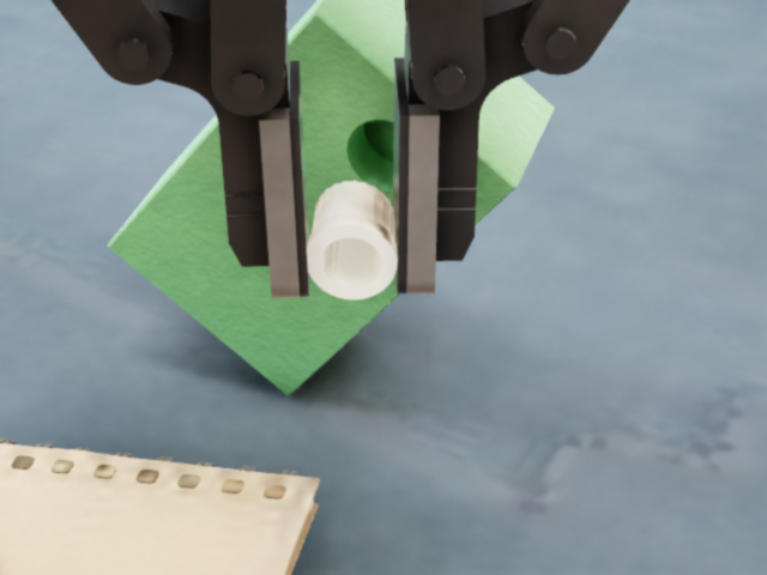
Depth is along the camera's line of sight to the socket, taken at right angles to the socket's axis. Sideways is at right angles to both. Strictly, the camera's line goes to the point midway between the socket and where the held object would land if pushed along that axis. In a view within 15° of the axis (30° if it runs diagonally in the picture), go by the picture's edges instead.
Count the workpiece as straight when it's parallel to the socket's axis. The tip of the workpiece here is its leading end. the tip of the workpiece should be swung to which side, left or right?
right
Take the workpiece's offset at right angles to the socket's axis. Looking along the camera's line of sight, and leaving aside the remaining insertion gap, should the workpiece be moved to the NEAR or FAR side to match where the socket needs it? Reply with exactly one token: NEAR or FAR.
FAR
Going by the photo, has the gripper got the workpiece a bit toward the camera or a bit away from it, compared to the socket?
A bit toward the camera, 5 mm.
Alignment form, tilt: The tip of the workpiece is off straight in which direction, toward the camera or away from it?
The tip is off straight by 7.1° away from the camera.
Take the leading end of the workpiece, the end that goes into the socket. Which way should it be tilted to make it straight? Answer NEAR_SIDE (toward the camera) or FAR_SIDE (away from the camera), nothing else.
NEAR_SIDE
